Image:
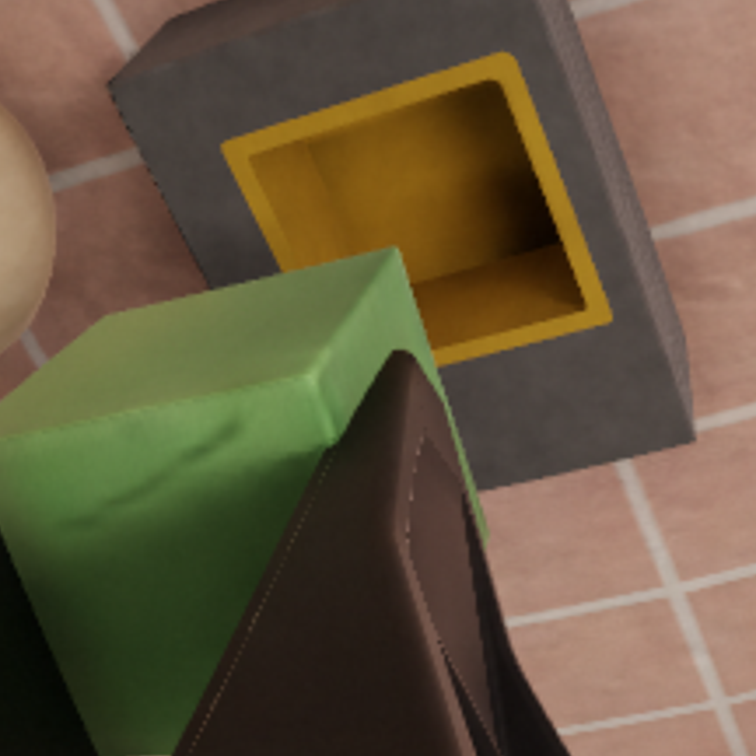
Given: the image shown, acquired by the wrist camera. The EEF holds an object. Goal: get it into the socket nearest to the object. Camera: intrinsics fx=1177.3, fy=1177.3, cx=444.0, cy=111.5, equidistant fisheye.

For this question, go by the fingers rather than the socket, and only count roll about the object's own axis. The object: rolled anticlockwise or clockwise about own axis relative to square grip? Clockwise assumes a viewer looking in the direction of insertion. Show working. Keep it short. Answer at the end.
Across its leading end, its midline runs from (156, 454) to (447, 396)
Square in the fingers, that would run from (155, 449) to (448, 401)
So it's rolled about 2° anticlockwise
So: Anticlockwise
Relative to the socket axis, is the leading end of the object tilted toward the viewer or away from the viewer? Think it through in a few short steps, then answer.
Leading end at (295, 428)
30 mm back along its center line: (214, 581)
If it were straight, that would be at (223, 637)
The difference has a component of 43.9 px toward the viewer
At about 7.06 px/mm, that's 43.9 / 7.06 = 6.2 mm
Its tail end leans asin(6.2 / 30) = 12° that way, so its leading end points away from the viewer
So: Away
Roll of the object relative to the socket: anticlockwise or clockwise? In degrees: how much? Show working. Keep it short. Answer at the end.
Across its leading end, its midline runs from (156, 454) to (447, 396)
Matched to the socket, that would run from (159, 461) to (444, 388)
So it's rolled about 3° clockwise
So: 3° clockwise
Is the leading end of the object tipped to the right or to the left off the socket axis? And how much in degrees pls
4° right
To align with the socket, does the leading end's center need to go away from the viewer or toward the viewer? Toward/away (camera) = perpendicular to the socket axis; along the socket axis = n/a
Toward
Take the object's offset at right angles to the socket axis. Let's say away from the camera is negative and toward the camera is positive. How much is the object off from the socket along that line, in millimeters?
-4.9 mm
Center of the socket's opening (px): (419, 235)
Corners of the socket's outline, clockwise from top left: (245, 155), (498, 76), (588, 310), (352, 370)
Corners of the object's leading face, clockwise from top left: (101, 313), (398, 243), (492, 534), (210, 581)
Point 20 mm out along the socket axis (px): (396, 319)
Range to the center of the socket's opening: 15.5 cm
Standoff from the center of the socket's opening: 38.1 mm
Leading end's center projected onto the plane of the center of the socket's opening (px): (358, 248)
